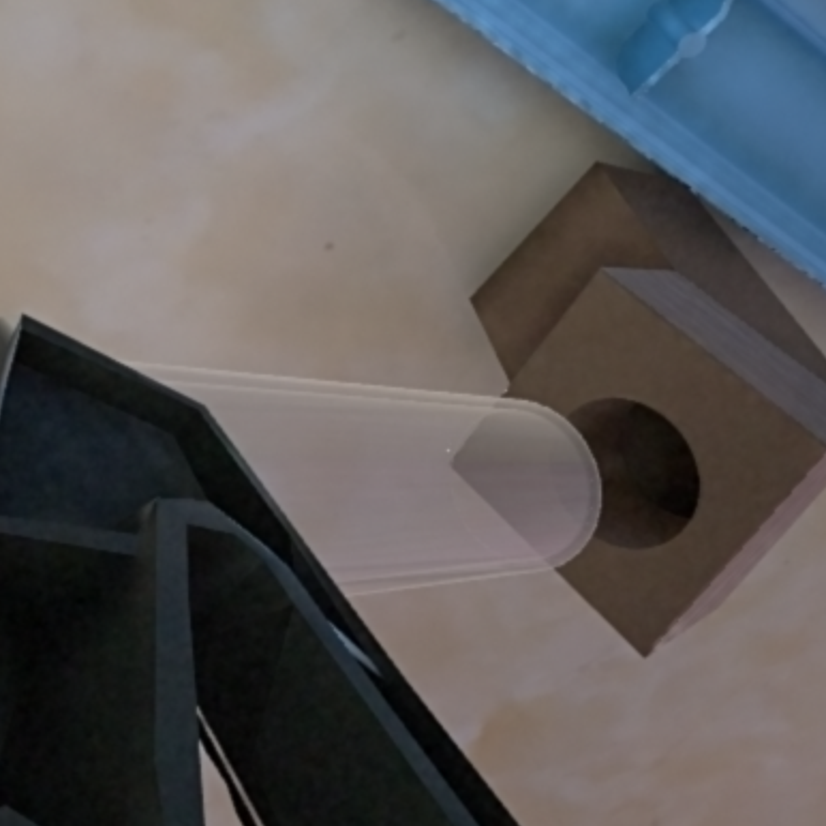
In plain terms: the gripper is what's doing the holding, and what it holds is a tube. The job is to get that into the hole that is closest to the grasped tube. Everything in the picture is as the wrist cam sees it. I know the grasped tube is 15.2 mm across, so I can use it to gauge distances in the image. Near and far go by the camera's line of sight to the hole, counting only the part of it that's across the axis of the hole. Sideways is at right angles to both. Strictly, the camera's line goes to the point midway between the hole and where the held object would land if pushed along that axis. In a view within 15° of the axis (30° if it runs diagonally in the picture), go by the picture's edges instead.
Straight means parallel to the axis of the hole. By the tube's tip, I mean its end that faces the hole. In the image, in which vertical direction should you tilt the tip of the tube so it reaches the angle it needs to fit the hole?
Up
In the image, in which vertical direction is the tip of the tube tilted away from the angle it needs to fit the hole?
Down
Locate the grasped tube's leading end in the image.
[519, 483]
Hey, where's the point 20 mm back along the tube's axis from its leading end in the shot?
[419, 484]
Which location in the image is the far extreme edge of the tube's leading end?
[447, 505]
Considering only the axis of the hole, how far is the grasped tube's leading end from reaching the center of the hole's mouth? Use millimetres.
28.0 mm
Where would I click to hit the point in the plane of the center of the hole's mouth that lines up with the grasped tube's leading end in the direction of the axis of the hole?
[618, 455]
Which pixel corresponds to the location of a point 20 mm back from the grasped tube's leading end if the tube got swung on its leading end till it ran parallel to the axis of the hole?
[422, 511]
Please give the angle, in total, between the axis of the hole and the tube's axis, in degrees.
6
